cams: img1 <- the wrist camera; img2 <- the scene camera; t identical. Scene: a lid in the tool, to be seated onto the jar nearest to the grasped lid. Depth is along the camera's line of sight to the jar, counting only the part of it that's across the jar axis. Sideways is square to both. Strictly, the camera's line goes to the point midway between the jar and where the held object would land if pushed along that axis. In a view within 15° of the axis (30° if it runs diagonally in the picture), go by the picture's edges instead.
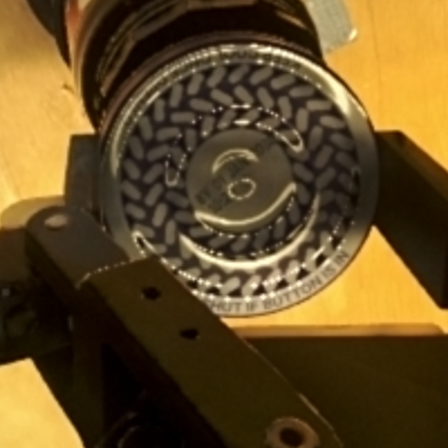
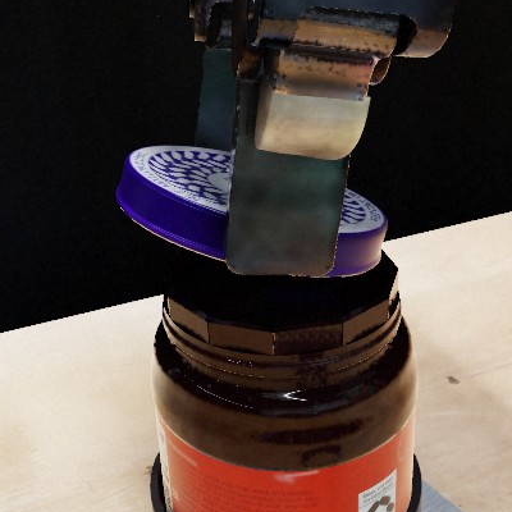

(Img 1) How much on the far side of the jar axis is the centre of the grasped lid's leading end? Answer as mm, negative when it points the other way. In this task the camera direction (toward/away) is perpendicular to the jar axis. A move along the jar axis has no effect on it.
+6.4

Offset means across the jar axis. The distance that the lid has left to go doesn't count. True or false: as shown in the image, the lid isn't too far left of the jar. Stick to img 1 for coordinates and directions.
False

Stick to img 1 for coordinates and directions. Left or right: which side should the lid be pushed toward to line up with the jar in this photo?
right

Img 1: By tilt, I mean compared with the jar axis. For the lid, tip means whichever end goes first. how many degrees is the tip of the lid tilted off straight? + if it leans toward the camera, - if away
-17°

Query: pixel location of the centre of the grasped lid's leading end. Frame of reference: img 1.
x=231, y=169

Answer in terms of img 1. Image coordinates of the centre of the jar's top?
x=219, y=113

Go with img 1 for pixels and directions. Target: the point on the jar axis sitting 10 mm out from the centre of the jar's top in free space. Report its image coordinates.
x=229, y=134

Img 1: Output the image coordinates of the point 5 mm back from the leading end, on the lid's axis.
x=236, y=176

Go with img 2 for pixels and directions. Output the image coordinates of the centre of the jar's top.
x=277, y=268

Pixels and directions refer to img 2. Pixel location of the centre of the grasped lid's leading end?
x=247, y=220

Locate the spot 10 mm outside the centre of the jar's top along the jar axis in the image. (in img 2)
x=276, y=233

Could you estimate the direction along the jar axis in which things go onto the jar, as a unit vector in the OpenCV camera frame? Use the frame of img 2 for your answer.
[0.08, 0.91, 0.41]

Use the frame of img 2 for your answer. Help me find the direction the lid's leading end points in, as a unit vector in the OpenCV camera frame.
[-0.21, 0.93, 0.31]

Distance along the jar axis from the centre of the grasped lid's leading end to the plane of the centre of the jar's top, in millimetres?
14.2 mm

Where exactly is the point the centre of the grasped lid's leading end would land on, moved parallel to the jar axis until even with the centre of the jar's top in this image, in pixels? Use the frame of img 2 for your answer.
x=250, y=271

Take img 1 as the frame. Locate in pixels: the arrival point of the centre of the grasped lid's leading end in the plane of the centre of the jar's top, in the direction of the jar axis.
x=217, y=137

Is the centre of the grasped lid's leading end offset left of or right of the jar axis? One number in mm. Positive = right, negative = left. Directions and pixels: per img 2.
-7.1

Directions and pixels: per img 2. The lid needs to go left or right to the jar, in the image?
Right

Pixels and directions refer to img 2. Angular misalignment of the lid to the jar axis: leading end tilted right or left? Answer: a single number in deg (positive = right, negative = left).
-16

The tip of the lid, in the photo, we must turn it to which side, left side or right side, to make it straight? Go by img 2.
right
